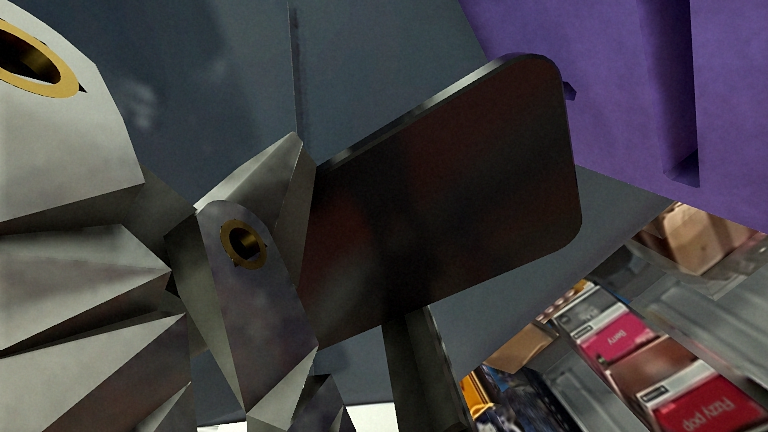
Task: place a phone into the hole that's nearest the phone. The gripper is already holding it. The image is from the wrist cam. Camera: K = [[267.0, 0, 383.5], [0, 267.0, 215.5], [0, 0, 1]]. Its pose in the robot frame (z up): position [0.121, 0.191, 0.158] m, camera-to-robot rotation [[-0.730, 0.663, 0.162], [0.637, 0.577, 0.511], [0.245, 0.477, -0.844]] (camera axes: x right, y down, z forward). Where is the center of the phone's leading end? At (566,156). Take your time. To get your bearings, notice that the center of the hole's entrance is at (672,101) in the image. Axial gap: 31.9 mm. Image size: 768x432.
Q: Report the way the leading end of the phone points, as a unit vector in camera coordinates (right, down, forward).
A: [0.87, -0.45, -0.21]
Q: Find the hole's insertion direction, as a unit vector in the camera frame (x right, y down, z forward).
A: [0.73, -0.66, -0.16]
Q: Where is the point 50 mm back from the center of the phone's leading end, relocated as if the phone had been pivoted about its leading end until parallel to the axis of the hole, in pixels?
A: (449,253)
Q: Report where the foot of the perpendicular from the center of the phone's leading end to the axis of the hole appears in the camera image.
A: (583,172)
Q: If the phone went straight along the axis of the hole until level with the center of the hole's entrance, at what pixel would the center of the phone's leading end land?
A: (653,84)
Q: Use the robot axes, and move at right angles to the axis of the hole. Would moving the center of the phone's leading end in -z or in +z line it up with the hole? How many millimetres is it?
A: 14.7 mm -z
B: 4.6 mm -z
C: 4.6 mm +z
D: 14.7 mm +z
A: C
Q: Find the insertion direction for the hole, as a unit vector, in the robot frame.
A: [-1.00, 0.00, 0.00]
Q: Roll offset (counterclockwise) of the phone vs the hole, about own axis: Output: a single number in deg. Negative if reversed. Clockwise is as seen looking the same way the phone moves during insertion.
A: 1
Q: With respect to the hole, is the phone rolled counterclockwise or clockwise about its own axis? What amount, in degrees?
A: Counterclockwise, 1°
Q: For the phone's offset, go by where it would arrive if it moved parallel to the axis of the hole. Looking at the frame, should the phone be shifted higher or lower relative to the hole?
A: Lower
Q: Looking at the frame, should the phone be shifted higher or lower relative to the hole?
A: Lower
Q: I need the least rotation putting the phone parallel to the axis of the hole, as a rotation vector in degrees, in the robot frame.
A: [0, -10, 11]
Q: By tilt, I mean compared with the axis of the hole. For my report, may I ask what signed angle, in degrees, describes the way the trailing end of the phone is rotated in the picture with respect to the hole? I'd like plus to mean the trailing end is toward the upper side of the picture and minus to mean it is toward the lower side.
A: +15°
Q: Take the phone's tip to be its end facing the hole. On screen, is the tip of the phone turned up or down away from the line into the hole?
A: down
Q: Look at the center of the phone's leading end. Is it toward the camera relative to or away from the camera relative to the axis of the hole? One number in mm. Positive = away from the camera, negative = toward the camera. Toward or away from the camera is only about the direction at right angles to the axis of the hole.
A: -1.4
